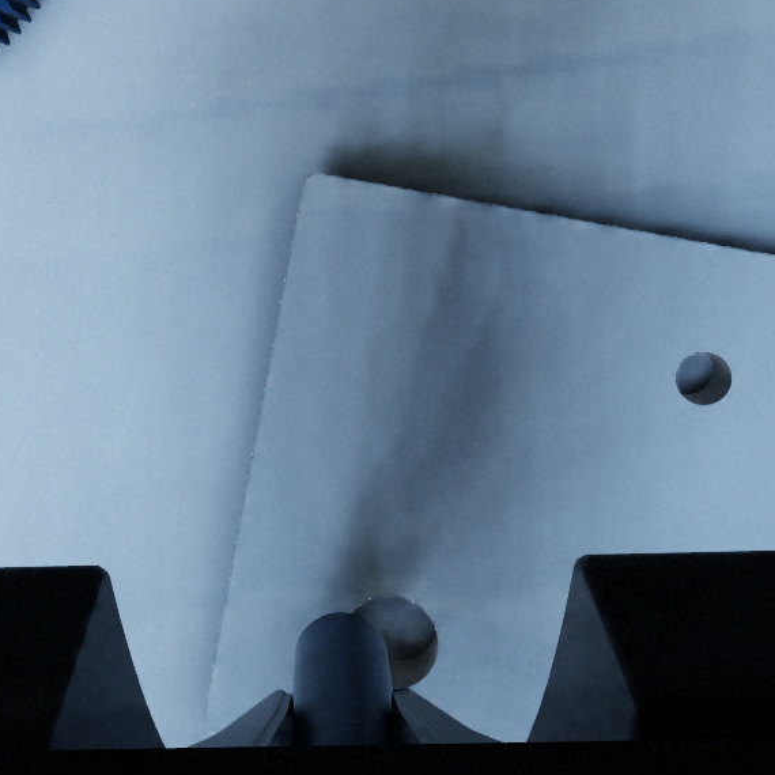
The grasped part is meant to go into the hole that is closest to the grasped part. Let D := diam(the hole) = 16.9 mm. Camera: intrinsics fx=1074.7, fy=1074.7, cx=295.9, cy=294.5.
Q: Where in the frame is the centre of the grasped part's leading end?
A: (341, 657)

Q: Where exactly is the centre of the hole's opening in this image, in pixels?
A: (390, 642)

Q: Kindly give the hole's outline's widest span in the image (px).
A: 96 px

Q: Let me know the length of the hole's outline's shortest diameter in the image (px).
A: 90 px

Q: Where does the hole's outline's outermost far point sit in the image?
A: (379, 687)

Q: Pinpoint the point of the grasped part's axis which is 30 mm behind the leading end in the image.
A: (343, 737)

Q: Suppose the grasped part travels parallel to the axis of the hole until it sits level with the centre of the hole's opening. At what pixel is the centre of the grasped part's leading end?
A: (348, 633)
